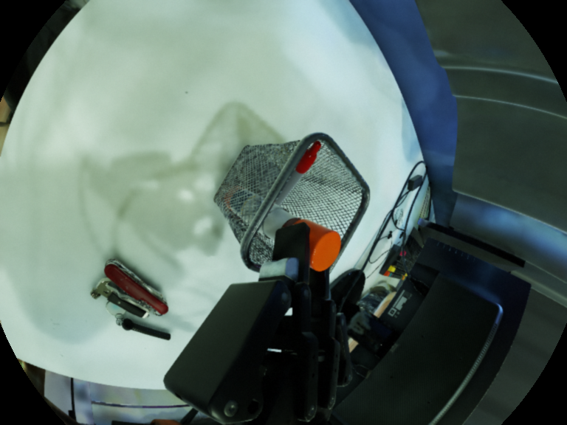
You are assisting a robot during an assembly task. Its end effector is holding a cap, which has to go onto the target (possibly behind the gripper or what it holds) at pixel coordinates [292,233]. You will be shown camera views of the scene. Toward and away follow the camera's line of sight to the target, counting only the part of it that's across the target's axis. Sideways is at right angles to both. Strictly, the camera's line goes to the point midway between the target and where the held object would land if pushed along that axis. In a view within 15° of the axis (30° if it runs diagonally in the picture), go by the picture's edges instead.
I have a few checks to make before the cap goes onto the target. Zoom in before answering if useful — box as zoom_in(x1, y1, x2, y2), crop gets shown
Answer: zoom_in(260, 180, 360, 280)
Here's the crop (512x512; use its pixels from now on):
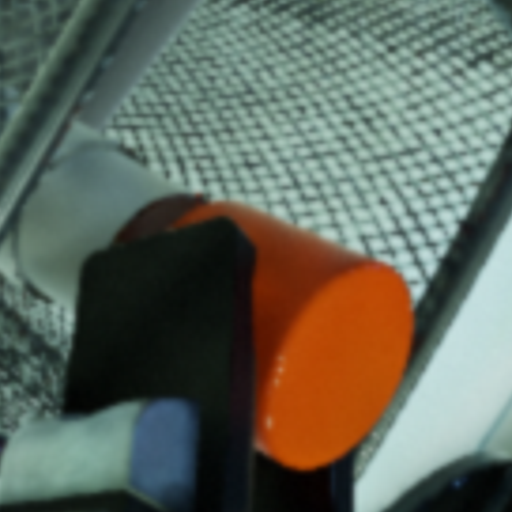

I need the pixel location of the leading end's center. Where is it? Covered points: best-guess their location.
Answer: (205, 297)

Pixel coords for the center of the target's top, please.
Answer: (164, 275)

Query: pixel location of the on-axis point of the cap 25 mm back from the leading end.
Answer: (345, 369)

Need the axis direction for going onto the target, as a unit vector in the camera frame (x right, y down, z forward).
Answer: [-0.58, -0.32, 0.75]

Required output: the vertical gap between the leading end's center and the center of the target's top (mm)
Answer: 7.0 mm

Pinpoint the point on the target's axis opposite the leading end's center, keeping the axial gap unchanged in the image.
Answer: (197, 295)

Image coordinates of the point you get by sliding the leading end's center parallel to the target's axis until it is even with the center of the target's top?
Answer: (172, 276)

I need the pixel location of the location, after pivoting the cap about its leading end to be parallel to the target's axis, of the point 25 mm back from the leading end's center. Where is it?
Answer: (338, 381)

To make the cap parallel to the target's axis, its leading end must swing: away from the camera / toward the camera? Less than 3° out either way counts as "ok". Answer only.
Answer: ok
